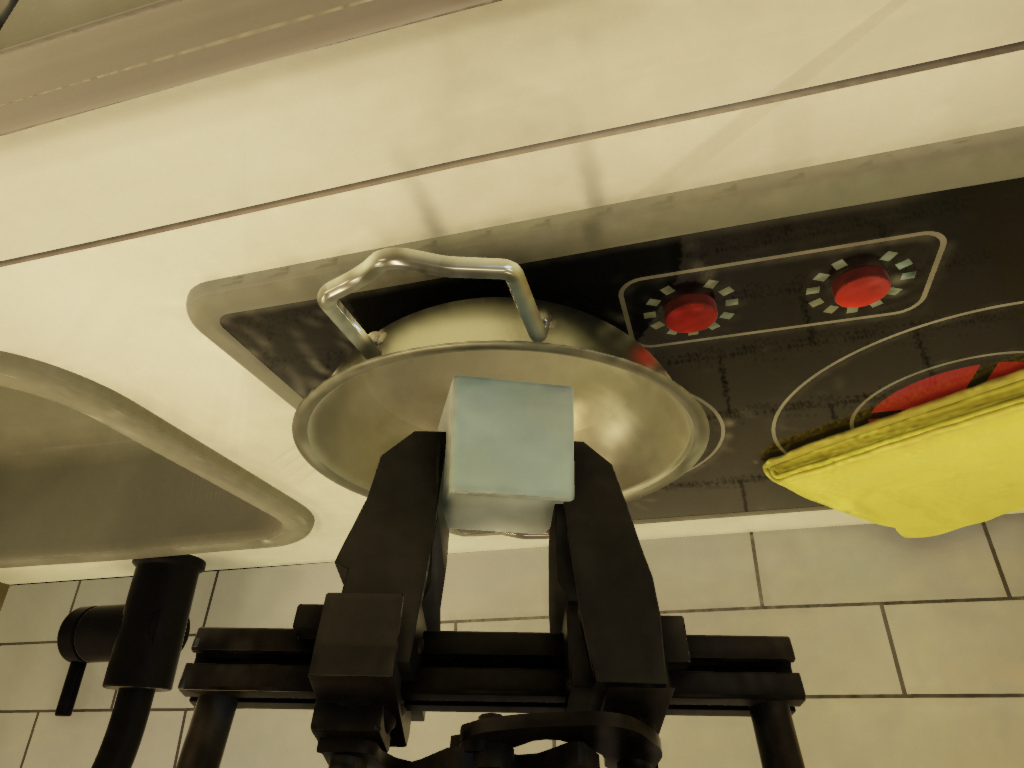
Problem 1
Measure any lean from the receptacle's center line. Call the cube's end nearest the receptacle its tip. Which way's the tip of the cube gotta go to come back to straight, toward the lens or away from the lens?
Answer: Away
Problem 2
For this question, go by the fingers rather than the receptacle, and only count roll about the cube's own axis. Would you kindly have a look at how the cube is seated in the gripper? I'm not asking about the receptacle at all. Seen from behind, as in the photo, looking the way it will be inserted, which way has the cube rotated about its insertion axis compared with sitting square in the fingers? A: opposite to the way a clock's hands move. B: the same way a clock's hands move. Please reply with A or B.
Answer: B
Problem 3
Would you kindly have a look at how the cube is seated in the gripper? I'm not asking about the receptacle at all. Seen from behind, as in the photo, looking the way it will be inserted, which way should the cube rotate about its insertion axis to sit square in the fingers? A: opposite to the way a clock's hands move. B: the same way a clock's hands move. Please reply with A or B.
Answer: A
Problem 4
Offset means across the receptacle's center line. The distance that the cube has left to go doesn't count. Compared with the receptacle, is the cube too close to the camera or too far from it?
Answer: Too close
